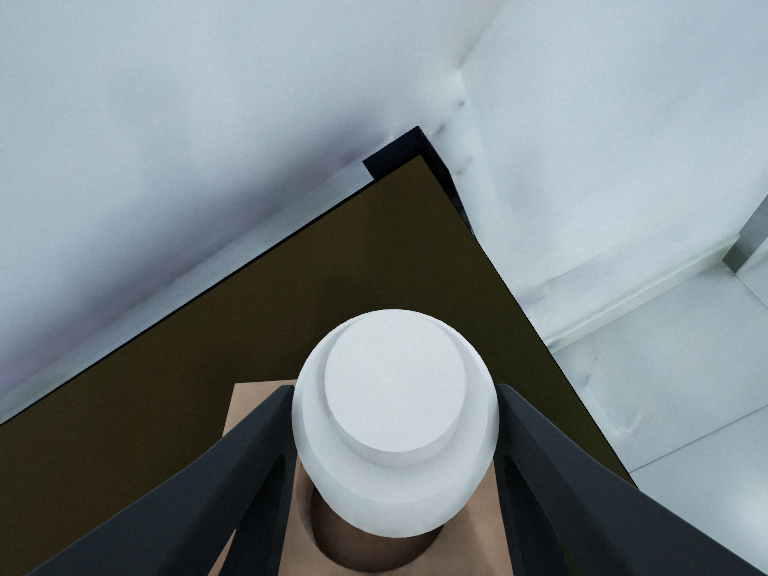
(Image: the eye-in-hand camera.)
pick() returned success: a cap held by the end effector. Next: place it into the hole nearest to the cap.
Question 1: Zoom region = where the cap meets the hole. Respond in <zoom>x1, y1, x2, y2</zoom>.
<zoom>130, 156, 550, 576</zoom>
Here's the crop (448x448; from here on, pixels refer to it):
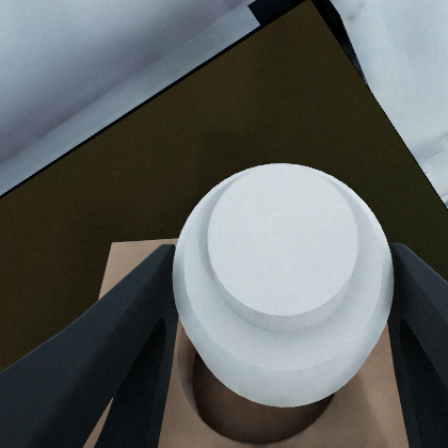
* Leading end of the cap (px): [282, 290]
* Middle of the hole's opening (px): [260, 341]
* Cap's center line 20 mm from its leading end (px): [281, 260]
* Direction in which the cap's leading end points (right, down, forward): [0.03, 0.55, 0.83]
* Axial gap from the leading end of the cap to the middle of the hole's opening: 30 mm
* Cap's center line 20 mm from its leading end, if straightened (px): [276, 244]

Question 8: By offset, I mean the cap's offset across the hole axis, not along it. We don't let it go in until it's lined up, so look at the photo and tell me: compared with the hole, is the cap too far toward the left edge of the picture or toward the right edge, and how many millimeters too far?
Toward the right edge, 8 mm

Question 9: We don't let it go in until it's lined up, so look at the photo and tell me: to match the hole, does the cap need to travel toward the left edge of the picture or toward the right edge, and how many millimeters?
Toward the left edge, 8 mm

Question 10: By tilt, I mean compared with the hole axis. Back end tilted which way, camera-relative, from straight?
Toward the camera.

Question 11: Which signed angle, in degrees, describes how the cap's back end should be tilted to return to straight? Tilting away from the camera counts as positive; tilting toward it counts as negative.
+10.4°

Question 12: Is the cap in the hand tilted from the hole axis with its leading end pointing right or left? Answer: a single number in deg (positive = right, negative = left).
-1.1
